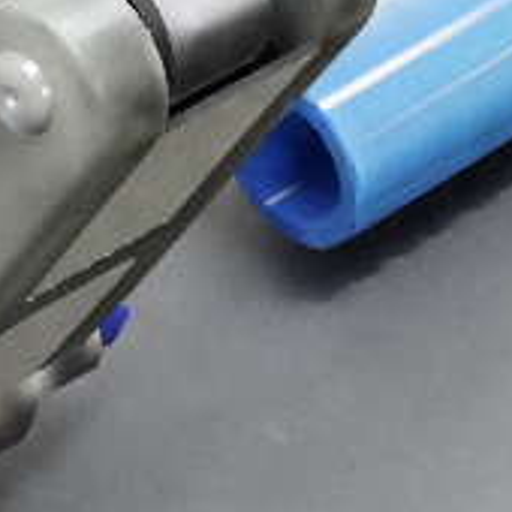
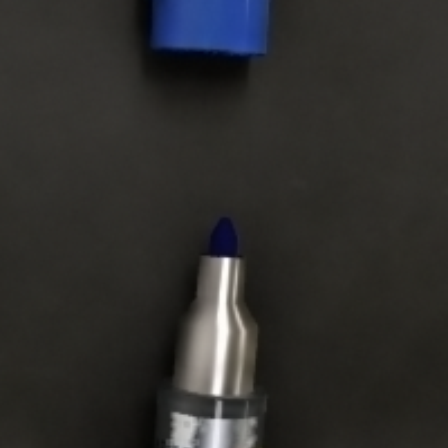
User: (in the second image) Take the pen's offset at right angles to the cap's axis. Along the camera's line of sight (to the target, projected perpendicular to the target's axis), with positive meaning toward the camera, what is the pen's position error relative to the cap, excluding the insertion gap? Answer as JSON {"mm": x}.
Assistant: {"mm": -1.5}
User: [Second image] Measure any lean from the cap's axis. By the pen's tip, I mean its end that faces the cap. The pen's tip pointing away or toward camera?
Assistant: away
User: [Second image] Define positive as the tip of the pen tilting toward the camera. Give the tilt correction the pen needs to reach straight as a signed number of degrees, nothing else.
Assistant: 6
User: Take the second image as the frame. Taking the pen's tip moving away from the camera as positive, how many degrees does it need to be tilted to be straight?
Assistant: -6°
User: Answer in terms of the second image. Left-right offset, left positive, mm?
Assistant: -4.2 mm
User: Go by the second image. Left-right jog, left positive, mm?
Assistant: 4.2 mm
